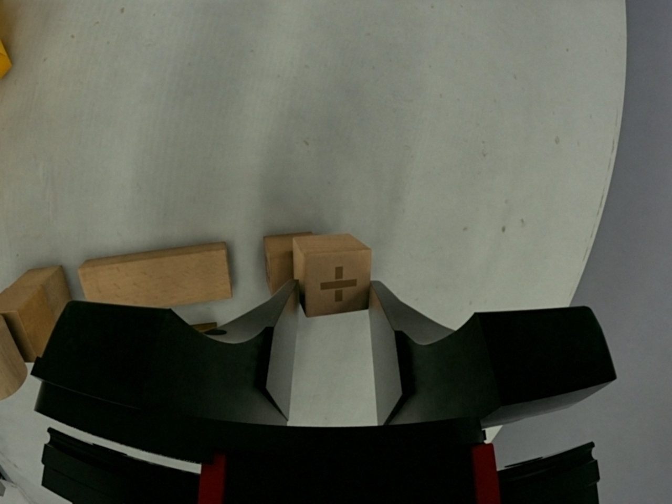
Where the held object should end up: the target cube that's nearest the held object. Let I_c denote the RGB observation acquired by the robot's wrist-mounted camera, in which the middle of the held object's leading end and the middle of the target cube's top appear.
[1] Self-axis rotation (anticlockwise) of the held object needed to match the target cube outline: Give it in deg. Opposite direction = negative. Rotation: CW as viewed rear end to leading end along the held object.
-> 1

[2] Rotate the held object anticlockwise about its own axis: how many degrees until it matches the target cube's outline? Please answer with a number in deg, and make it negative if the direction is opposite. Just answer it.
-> 1

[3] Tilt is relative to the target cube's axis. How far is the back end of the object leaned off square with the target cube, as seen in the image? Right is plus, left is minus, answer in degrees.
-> -3°

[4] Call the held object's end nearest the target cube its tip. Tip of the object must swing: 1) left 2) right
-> 1

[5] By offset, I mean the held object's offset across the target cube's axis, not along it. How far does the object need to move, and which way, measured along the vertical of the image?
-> 8 mm toward the bottom

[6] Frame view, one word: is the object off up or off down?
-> up

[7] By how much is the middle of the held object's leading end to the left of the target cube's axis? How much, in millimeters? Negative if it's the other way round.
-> -11

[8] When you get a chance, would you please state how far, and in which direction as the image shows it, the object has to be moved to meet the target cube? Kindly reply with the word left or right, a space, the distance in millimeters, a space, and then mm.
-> left 11 mm

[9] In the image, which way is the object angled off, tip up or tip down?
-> Tip down

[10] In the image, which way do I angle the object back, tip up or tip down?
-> Tip up

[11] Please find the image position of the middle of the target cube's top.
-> (299, 276)

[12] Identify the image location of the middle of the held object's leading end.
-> (321, 262)

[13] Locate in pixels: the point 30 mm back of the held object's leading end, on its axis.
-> (338, 284)

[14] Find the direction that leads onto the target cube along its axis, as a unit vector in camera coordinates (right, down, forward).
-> [-0.33, -0.34, 0.88]

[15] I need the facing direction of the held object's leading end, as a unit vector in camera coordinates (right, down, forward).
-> [-0.29, -0.29, 0.91]

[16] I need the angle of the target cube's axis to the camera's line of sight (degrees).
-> 28 degrees

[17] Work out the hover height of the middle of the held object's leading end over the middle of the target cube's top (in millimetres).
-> 3 mm

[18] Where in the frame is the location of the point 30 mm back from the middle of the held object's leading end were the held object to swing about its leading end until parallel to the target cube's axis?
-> (341, 287)

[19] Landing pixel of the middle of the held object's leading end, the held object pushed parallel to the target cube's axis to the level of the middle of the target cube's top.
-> (320, 260)
